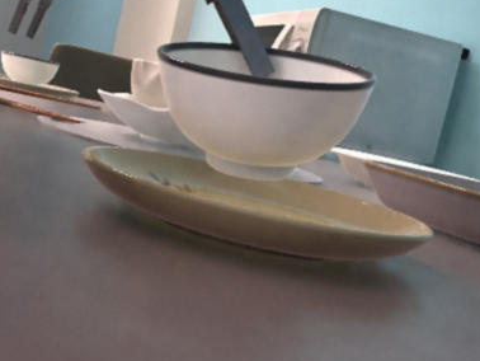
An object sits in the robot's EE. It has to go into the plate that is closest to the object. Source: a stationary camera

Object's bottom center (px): [249, 166]
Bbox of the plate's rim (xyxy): [90, 146, 427, 234]
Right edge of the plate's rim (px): [424, 225]
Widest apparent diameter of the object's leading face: 88 px
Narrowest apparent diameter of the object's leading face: 24 px
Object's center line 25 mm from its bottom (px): [256, 123]
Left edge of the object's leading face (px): [206, 160]
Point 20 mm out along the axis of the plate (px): [262, 151]
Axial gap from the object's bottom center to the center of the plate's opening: 11.4 mm
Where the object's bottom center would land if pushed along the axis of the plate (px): [244, 186]
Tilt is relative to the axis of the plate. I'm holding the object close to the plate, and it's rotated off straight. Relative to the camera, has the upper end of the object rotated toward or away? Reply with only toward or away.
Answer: toward
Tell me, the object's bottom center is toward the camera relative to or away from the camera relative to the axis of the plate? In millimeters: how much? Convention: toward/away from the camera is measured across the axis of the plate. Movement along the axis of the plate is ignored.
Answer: Can't tell exactly from this view: probably between 35.0 mm toward and 6.0 mm toward. A closer look or another angle would help.
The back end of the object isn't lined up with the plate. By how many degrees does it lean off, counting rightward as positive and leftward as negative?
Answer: -4°
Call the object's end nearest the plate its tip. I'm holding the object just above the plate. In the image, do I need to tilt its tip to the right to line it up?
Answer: No
